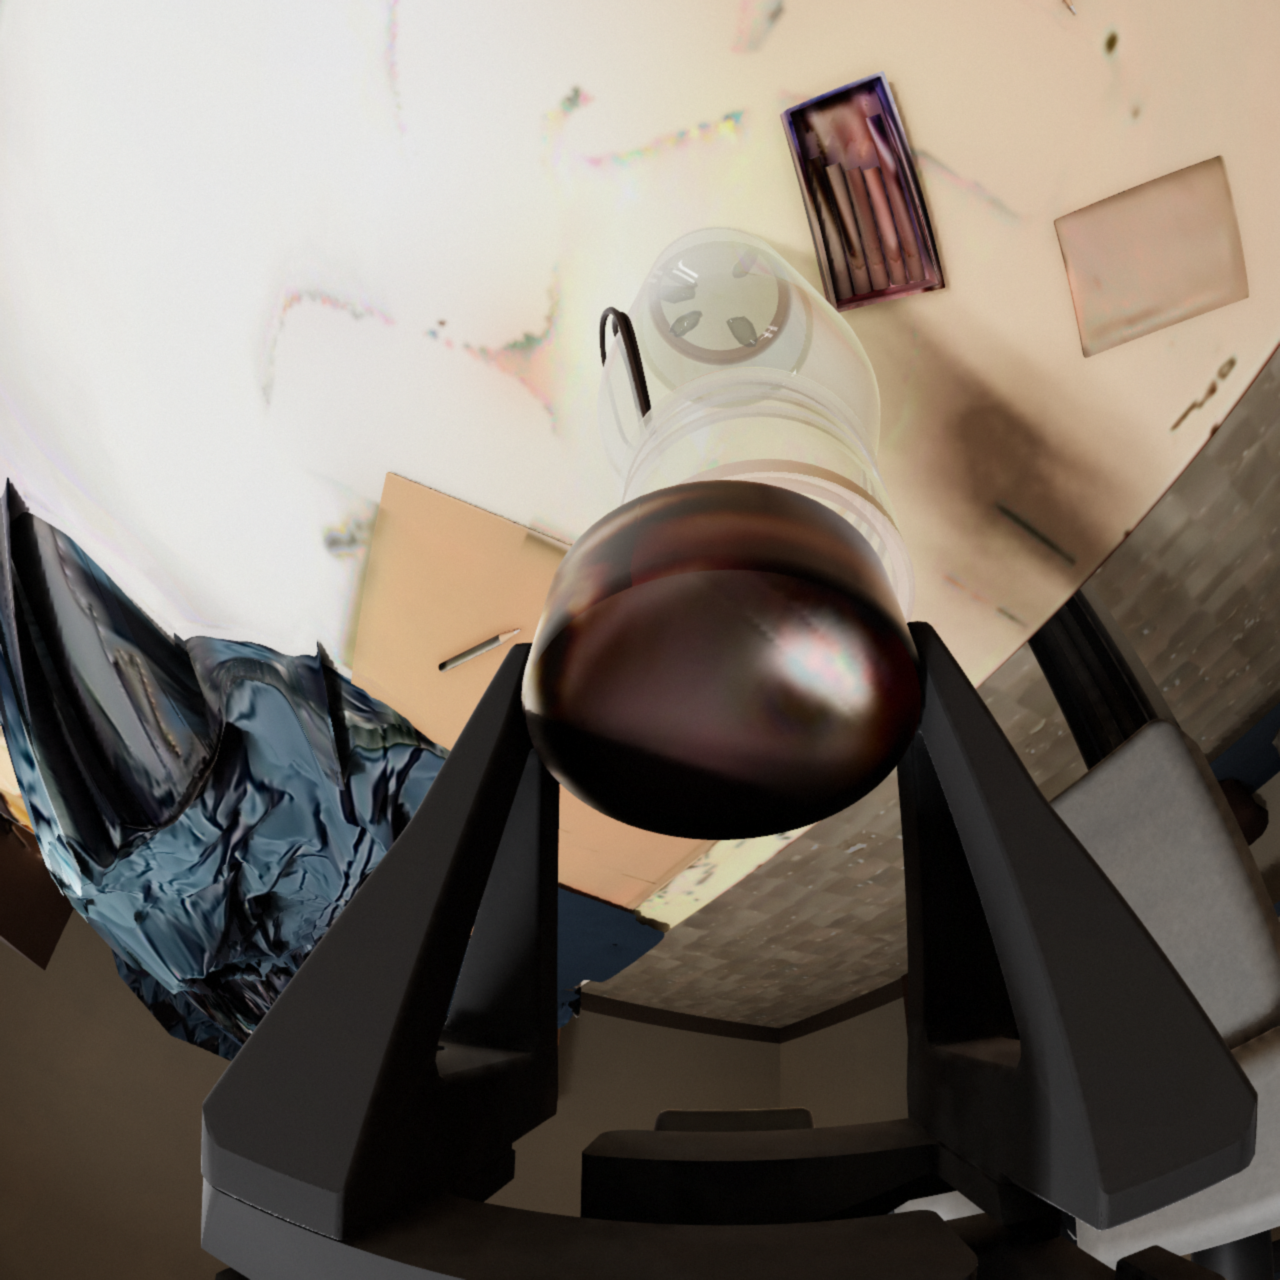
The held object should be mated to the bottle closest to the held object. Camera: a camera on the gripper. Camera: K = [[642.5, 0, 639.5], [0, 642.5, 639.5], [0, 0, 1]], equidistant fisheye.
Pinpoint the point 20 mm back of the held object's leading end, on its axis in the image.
(723, 735)
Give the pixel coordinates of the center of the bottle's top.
(765, 614)
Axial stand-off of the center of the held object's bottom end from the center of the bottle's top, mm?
0.4 mm
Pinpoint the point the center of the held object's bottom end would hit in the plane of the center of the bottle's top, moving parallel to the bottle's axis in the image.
(720, 634)
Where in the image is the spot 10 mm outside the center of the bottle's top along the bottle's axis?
(770, 659)
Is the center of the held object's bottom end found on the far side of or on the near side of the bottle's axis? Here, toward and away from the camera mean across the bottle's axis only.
Far side
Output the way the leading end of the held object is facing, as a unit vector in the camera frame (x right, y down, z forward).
[0.07, -0.65, 0.75]
